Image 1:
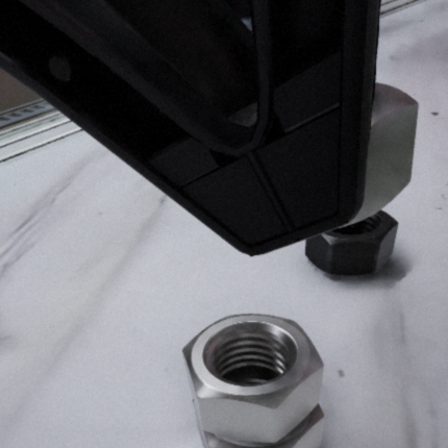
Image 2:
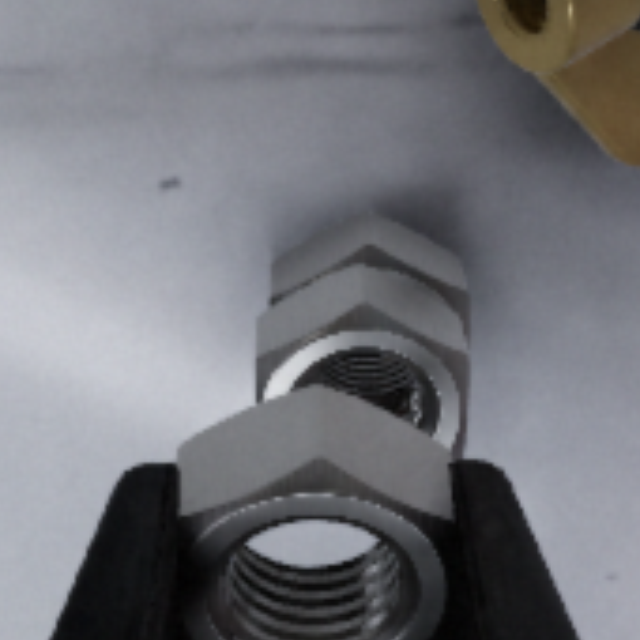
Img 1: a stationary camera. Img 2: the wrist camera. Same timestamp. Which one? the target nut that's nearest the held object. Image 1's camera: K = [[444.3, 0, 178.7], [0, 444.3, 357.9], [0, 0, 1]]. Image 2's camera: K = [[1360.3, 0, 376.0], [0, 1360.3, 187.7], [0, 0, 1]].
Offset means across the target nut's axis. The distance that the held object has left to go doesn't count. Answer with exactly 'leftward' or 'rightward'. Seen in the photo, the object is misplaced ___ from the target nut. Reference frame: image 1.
rightward
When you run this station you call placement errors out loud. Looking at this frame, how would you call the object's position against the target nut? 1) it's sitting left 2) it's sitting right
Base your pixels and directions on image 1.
2
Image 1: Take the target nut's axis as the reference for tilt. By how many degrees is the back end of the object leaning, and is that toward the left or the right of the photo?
6°, toward the left.
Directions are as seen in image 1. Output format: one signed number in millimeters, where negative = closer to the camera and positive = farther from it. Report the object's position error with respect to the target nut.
4.5
